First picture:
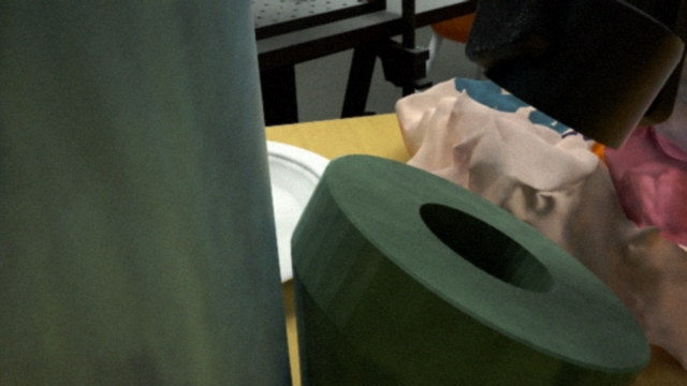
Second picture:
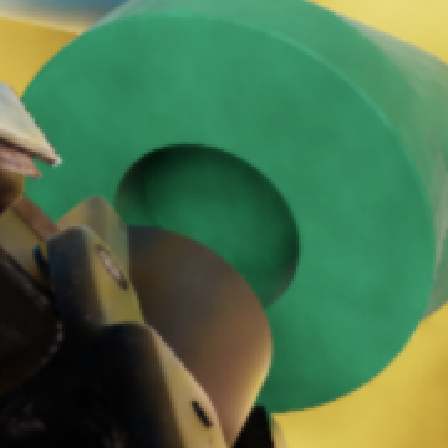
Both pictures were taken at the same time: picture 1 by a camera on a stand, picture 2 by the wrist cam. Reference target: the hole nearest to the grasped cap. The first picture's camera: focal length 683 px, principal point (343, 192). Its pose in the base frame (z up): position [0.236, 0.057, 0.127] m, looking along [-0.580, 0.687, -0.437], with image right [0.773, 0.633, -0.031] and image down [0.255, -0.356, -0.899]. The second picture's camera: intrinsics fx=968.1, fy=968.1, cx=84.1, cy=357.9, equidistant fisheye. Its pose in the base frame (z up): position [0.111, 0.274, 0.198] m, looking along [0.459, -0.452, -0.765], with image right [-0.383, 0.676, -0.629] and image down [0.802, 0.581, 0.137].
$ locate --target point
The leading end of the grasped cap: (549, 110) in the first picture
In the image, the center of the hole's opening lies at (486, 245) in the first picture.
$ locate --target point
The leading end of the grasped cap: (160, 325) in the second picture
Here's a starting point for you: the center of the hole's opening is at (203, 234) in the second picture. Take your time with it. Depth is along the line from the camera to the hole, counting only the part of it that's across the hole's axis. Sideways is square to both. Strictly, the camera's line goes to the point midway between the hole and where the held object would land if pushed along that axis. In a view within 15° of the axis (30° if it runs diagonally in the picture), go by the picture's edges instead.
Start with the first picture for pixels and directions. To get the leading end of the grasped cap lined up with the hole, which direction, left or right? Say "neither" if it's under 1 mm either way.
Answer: Right
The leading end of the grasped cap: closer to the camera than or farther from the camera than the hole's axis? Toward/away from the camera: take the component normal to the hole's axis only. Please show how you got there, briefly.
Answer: The first picture: leading end at (549, 110), hole at (486, 245)
The second picture: leading end at (160, 325), hole at (203, 234)
Let g be the gap along the axis, d the offset away from the first picture's camera, and s the offset to the right in the first picture
s ≈ -4.4 mm
In the first picture it looks 35.6 mm out along the axis: 0.96 g + 0.28 d = 35.6
In the second picture it looks 2.5 mm across the axis (right is positive): 0.89 d + 0.46 s = 2.5
Solving: g = 35.6 mm, d = 5.1 mm
So: Farther
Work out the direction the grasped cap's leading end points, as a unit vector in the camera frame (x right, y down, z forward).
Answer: [-0.47, 0.83, 0.31]
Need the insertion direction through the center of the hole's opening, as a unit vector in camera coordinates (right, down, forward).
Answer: [-0.45, 0.84, 0.32]
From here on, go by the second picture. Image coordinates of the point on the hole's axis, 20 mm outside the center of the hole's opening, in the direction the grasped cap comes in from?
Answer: (166, 289)
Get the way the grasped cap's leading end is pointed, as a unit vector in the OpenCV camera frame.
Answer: [0.42, -0.60, 0.68]
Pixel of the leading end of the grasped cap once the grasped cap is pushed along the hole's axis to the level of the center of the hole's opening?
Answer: (229, 220)
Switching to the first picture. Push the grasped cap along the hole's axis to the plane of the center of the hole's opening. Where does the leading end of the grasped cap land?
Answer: (474, 231)
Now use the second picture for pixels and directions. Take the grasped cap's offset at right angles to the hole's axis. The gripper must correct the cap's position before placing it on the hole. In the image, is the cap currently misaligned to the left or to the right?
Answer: To the right
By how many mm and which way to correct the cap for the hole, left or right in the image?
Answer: 2.6 mm left
